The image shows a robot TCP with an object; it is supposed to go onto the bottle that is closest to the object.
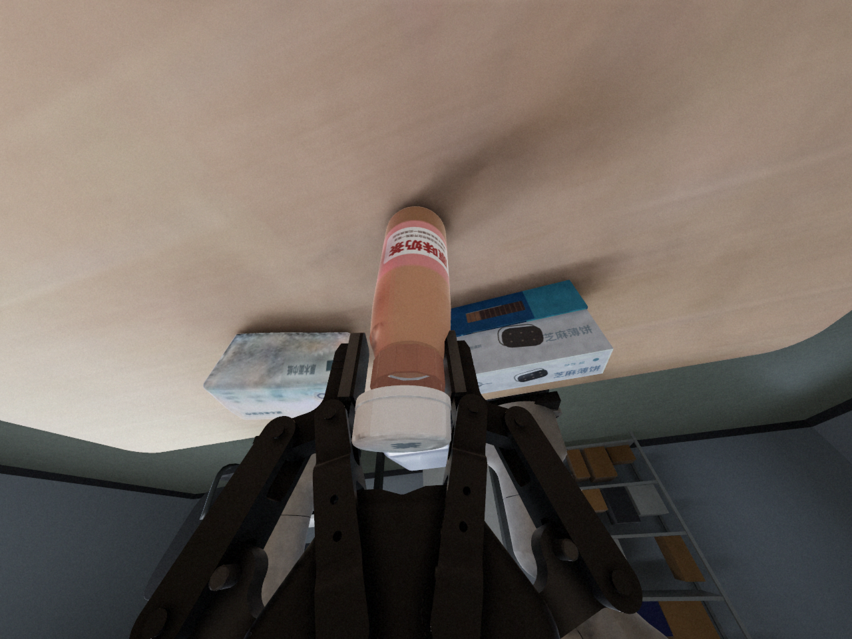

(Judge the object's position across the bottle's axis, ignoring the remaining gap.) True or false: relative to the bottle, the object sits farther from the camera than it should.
False
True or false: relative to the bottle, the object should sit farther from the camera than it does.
True
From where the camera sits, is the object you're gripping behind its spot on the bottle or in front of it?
In front
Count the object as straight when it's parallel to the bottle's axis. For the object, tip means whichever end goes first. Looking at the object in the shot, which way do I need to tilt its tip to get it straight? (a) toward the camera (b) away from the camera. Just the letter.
b
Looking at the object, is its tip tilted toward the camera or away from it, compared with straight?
toward
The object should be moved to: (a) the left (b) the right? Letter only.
b
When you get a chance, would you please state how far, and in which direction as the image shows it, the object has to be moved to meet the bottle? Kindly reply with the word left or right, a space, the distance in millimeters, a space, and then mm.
right 1.8 mm
